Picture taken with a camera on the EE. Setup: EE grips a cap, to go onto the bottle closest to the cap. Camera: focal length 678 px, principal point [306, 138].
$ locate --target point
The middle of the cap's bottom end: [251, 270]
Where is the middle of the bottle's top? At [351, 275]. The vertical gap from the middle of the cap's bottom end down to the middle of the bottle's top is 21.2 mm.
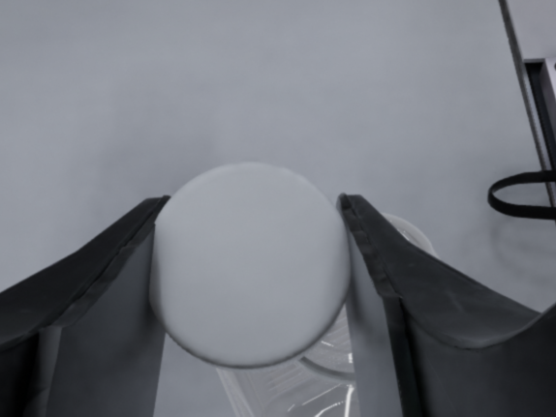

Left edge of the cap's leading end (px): [154, 286]
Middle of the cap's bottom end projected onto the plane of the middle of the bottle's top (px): [264, 308]
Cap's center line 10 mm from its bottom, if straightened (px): [245, 249]

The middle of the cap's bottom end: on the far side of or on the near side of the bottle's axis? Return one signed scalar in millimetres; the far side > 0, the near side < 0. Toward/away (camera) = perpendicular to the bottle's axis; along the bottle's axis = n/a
-4

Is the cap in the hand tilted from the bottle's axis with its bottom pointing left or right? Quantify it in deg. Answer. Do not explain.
2° left

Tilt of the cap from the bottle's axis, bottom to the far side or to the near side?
Far side
